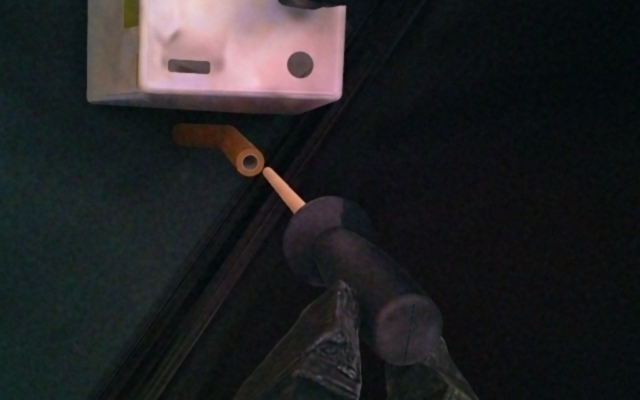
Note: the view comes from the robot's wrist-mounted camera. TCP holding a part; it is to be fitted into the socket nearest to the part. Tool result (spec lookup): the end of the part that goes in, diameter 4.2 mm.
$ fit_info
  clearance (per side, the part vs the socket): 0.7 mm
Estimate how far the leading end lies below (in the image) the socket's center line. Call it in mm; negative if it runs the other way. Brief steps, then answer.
Leading end at [267, 171], socket at [250, 162]
Gap along the axis ≈ 10.5 mm
Pushed straight in, it lands at [261, 165]
Its miss has a component of 3.6 px toward the bottom of the picture
Scale that way ≈ 2.62 px/mm
Offset = 3.6 / 2.62 = 1.4 mm
Final answer: 1.4
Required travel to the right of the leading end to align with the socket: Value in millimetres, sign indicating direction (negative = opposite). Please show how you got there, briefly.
Leading end at [267, 171], socket at [250, 162]
Gap along the axis ≈ 10.5 mm
Pushed straight in, it lands at [261, 165]
Its miss has a component of 10.9 px to the right
Scale that way ≈ 2.64 px/mm
Offset = 10.9 / 2.64 = 4.1 mm
Final answer: -4.1
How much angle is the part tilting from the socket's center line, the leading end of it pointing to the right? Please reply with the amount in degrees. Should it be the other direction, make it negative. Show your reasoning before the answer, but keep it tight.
Leading end at [267, 171]
50 mm back along its center line: [301, 209]
If it were straight, that would be at [303, 208]
The difference has a component of 2.6 px to the left
At about 3.3 px/mm, that's 2.6 / 3.3 = 0.8 mm
Its back end leans asin(0.8 / 50) = 1° that way, so its leading end points to the right
Final answer: 1
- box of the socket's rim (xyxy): [242, 155, 257, 169]
